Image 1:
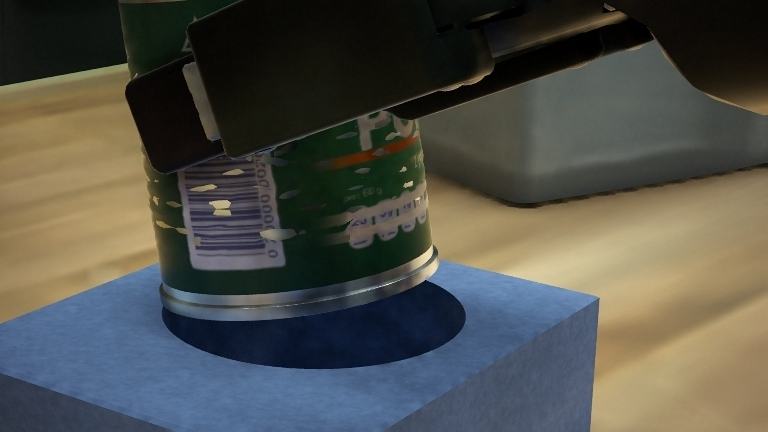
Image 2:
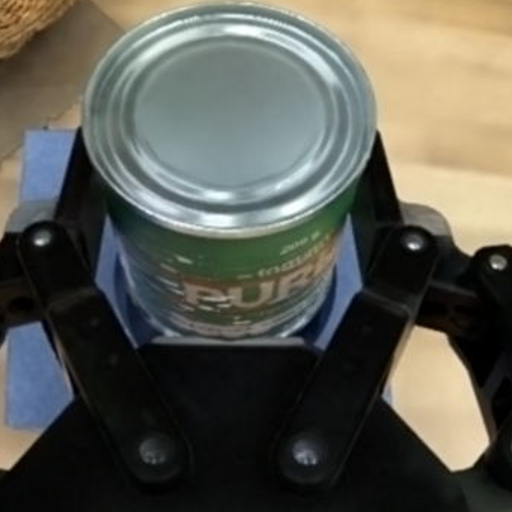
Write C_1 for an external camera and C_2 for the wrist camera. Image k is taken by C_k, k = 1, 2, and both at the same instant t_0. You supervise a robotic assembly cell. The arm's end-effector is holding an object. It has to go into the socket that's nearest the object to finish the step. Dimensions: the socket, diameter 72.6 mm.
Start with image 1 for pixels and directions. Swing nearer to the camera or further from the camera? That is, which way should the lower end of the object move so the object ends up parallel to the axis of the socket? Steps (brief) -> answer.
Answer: Lower end at [300, 279]
30 mm back along its center line: [283, 157]
If it were straight, that would be at [302, 159]
The difference has a component of 3.1 px further from the camera
At about 1.12 px/mm, that's 3.1 / 1.12 = 2.8 mm
Its back end leans asin(2.8 / 30) = 5° that way, so its lower end points nearer to the camera
So: Further
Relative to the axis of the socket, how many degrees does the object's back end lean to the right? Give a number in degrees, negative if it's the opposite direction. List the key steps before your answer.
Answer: Lower end at [300, 279]
30 mm back along its center line: [283, 157]
If it were straight, that would be at [302, 159]
The difference has a component of 18.4 px to the left
At about 4.24 px/mm, that's 18.4 / 4.24 = 4.3 mm
Its back end leans asin(4.3 / 30) = 8° that way, so its lower end points to the right
So: -8
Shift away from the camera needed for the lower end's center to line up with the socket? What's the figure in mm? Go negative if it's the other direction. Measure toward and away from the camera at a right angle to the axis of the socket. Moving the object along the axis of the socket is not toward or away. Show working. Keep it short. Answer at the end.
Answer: Image 1: lower end at [300, 279], socket at [314, 310]
Image 2: lower end at [227, 254], socket at [225, 274]
Let g be the gap along the axis, d the offset away from image 1's camera, and s the offset to the right in image 1
s ≈ -3.5 mm
In image 1 it looks 7.3 mm out along the axis: 0.94 g + 0.35 d = 7.3
In image 2 it looks 0.5 mm across the axis (right is positive): 0.78 d + 0.63 s = 0.5
Solving: g = 6.5 mm, d = 3.5 mm
So: -3.5
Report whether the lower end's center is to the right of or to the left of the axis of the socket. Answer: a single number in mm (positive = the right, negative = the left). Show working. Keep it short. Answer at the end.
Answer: Lower end at [300, 279], socket at [314, 310]
Gap along the axis ≈ 6.5 mm
Pushed straight in, it lands at [300, 305]
Its miss has a component of 14.4 px to the left
Scale that way ≈ 4.16 px/mm
Offset = 14.4 / 4.16 = 3.5 mm
So: -3.5
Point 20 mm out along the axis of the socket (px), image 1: [315, 231]
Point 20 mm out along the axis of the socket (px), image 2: [226, 256]
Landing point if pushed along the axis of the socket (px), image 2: [227, 259]
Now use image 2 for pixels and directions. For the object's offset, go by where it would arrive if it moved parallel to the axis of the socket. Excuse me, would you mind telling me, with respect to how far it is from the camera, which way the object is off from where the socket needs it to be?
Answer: Too far from the camera
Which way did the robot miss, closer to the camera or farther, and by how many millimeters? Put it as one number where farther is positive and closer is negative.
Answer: +4.9 mm
